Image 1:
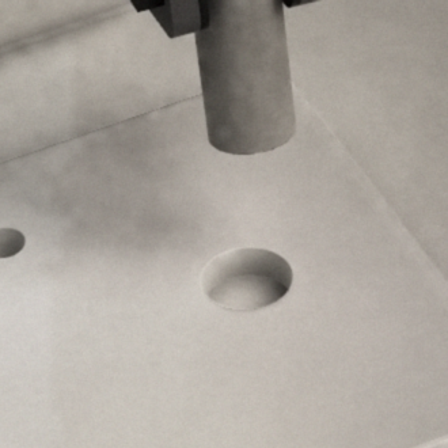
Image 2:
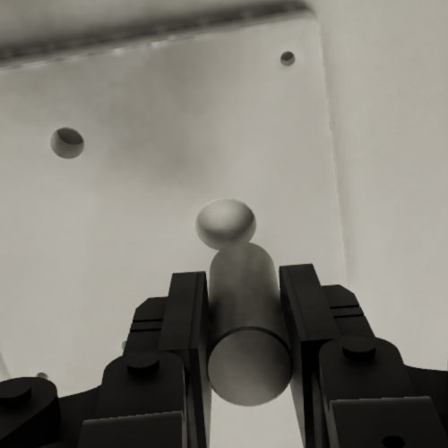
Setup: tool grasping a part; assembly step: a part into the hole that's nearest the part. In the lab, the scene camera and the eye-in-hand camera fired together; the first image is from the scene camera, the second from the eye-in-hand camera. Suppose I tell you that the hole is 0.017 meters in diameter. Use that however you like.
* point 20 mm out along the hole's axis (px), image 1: [240, 198]
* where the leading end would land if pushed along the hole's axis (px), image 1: [260, 258]
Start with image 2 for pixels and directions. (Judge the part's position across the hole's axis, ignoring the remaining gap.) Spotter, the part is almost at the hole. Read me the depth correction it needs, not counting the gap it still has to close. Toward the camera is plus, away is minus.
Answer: -4.2 mm
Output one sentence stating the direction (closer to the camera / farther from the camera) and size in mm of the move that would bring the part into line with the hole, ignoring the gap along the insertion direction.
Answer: Move it 4.2 mm farther from the camera.
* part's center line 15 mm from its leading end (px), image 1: [243, 61]
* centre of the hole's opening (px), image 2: [225, 225]
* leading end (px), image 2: [242, 272]
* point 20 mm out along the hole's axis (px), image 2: [225, 263]
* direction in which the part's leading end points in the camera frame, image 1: [0.19, 0.82, 0.55]
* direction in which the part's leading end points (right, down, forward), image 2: [-0.01, -0.25, 0.97]
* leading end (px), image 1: [252, 135]
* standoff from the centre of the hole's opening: 30.6 mm
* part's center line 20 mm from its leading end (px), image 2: [244, 304]
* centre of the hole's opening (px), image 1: [246, 277]
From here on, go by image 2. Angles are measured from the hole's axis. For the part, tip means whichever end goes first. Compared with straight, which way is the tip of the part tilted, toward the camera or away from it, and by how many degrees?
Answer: Away from the camera, 13°
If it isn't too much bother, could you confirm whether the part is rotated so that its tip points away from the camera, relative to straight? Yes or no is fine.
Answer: Yes
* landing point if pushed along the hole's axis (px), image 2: [239, 211]
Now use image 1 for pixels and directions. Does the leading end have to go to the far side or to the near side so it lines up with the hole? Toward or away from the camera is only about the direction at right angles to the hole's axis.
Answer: near side
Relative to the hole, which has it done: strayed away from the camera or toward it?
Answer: away
